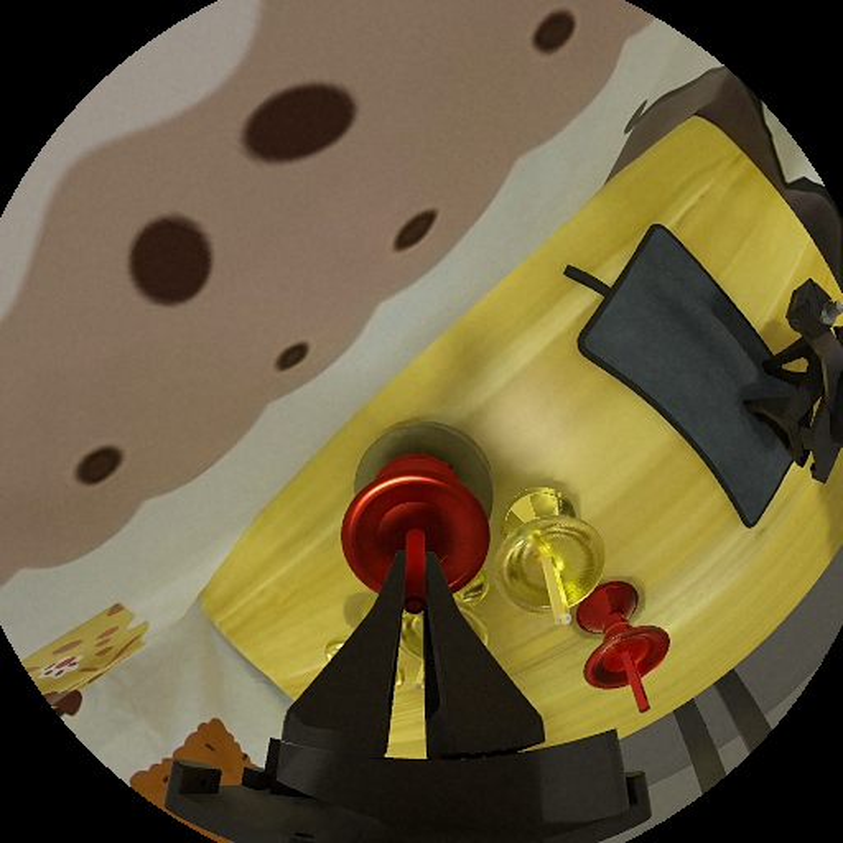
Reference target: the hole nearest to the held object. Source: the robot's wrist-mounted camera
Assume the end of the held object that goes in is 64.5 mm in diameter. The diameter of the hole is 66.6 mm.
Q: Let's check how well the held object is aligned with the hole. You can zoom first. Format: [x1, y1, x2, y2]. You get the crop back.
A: [150, 350, 460, 660]
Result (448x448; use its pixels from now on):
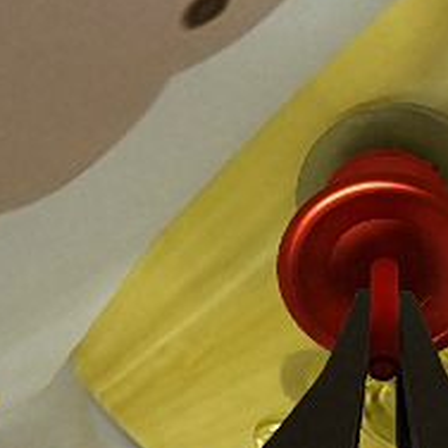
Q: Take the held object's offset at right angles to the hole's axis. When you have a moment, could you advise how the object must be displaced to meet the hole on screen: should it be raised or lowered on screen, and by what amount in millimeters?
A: Lowered, 3.6 mm
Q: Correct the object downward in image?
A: Yes
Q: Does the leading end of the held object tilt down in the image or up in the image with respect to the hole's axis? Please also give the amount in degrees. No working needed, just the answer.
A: down, 1°
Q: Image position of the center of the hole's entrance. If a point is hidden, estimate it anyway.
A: [391, 212]
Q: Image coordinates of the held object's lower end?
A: [385, 213]
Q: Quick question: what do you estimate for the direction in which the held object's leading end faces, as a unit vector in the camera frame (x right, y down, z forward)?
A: [-0.01, -0.06, 1.00]
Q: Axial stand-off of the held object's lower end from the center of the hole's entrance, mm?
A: Can't tell exactly from this far: about 1 to 26 mm. A closer look would help.
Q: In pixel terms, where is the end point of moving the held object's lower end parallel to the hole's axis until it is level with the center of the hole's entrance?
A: [391, 205]
